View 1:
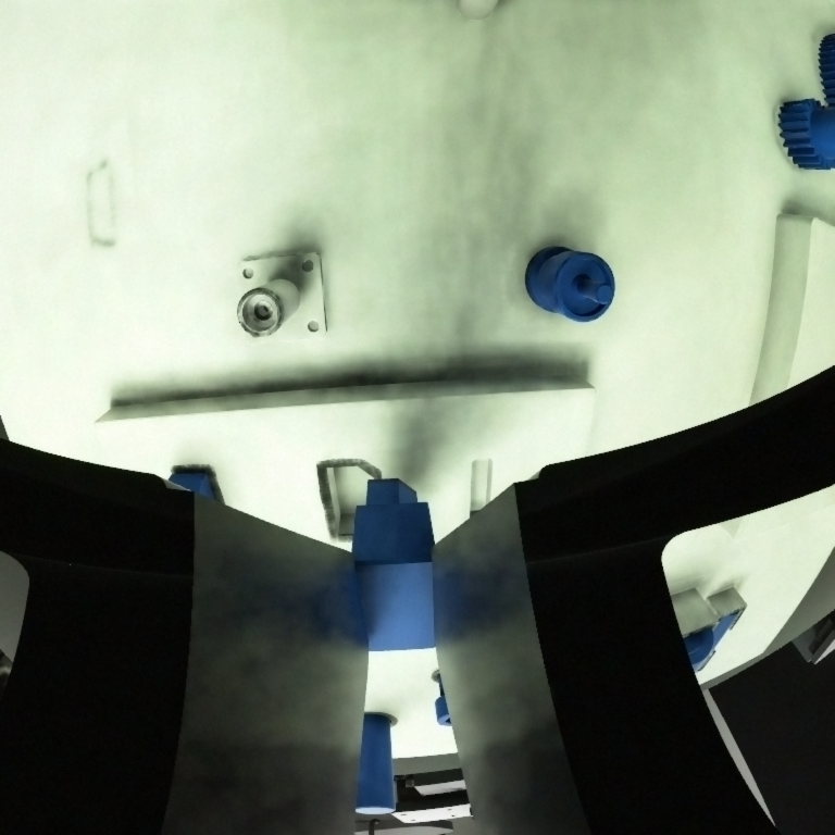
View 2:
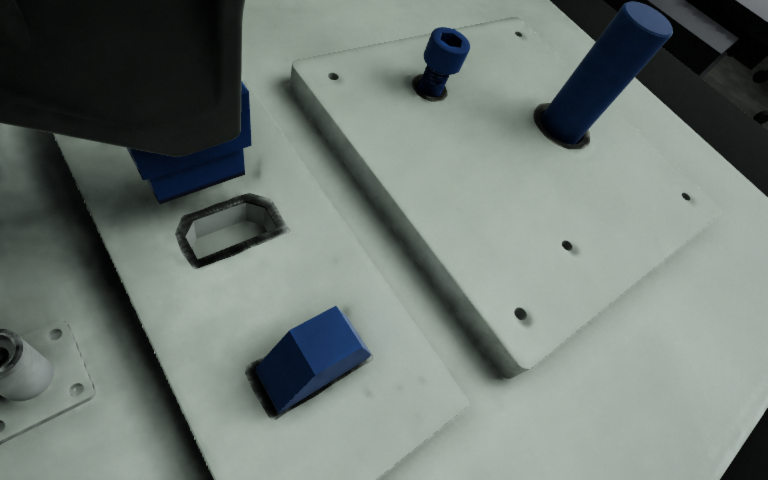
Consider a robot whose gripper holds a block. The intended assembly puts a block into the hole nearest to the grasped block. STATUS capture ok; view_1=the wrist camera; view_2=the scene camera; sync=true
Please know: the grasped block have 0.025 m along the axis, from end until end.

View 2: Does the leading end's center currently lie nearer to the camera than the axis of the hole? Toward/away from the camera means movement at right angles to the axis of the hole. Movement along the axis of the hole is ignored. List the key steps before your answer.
View 2: leading end at (195, 172), hole at (229, 225)
View 1: leading end at (394, 518), hole at (354, 502)
Let g be the gap along the axis, d the offset away from view 2's camera, and s the offset to the right in view 2
s ≈ -6.2 mm
In view 2 it looks 11.5 mm out along the axis: 0.54 g + 0.84 d + 0.04 s = 11.5
In view 1 it looks 8.2 mm across the axis (right is positive): 0.98 d - 0.18 s = 8.2
Solving: g = 10.5 mm, d = 7.2 mm
Answer: no
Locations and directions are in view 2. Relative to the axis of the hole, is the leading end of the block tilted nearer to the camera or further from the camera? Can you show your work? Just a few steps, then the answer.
If it were straight, the block would be seen about 39° from end-on
It's seen about 37° from end-on
Its back end leans 39 - 37 = 2° nearer to the camera, so its leading end points further from the camera
Answer: further
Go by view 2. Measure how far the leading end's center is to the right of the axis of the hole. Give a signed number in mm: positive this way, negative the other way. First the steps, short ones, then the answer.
Leading end at (195, 172), hole at (229, 225)
Gap along the axis ≈ 10.6 mm
Pushed straight in, it lands at (199, 201)
Its miss has a component of 28.5 px to the left
Scale that way ≈ 4.62 px/mm
Offset = 28.5 / 4.62 = 6.2 mm
Answer: -6.2
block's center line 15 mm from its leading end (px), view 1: (396, 568)
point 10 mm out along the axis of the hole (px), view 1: (352, 531)
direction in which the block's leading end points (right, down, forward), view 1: [-0.07, -0.36, 0.93]
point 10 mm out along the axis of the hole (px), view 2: (228, 200)
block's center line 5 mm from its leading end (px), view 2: (191, 158)
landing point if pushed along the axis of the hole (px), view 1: (392, 488)
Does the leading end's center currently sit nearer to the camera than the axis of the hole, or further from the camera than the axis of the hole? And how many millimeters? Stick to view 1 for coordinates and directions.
4.2 mm nearer
